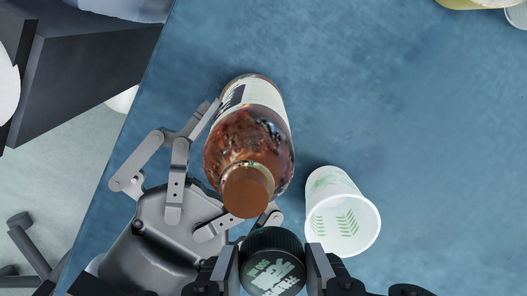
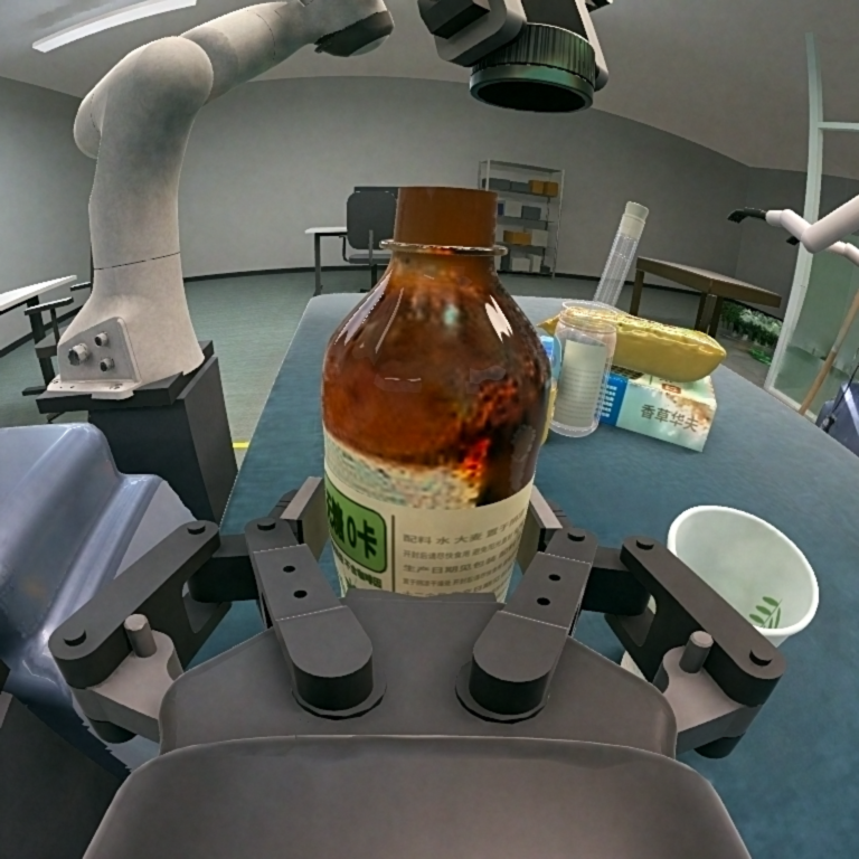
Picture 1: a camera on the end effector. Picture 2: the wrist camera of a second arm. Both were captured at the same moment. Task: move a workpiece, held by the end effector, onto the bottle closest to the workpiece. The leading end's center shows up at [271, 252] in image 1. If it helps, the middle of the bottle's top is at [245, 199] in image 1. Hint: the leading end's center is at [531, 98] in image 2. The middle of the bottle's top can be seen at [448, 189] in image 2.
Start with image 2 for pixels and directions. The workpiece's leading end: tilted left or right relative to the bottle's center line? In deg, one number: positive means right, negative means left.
0

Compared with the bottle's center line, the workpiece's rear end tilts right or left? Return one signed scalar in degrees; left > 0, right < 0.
0

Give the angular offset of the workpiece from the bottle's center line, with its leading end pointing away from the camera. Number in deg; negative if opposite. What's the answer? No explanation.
-1
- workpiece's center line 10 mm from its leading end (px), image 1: [272, 267]
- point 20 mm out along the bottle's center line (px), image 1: [242, 220]
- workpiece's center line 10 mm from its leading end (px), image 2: [532, 64]
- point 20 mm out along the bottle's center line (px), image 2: [452, 115]
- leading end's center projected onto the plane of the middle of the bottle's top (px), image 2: [525, 196]
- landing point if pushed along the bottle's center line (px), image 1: [271, 220]
